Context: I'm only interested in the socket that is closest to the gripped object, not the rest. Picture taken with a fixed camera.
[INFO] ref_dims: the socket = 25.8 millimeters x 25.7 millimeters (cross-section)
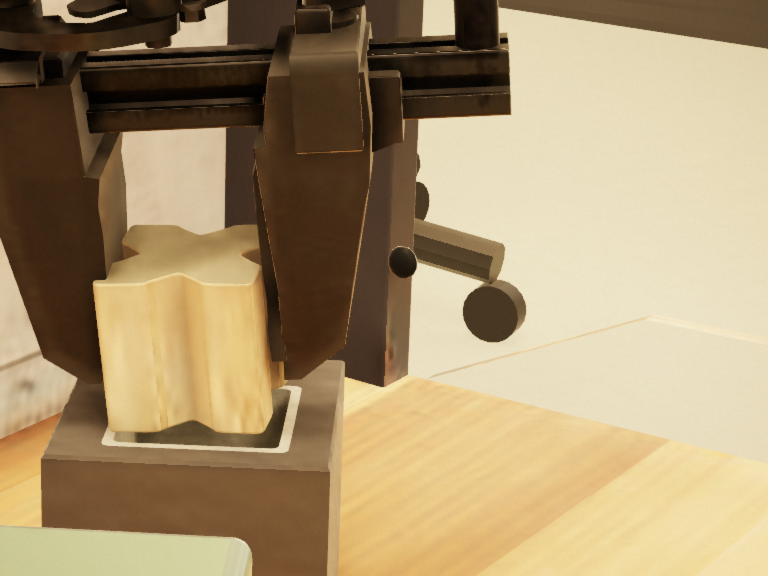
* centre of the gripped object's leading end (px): (203, 399)
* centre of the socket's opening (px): (205, 414)
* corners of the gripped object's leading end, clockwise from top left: (146, 365), (294, 366), (265, 435), (107, 433)
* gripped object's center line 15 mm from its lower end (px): (195, 311)
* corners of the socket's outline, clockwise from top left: (135, 382), (291, 389), (279, 449), (112, 441)
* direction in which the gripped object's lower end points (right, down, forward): [0.05, 0.92, 0.39]
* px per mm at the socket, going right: 6.3
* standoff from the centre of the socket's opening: 2.8 mm
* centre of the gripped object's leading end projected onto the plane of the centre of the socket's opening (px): (203, 415)
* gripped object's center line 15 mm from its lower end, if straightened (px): (204, 309)
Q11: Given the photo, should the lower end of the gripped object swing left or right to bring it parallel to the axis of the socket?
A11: left
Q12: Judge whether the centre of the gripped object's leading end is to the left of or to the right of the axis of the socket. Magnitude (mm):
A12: 0.2 mm left
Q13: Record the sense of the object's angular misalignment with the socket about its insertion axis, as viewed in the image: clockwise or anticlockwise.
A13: clockwise
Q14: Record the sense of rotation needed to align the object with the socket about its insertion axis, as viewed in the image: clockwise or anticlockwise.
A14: anticlockwise
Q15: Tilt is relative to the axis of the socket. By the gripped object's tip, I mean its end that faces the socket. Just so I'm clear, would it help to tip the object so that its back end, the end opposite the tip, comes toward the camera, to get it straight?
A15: No
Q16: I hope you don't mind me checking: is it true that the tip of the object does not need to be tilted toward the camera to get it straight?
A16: No
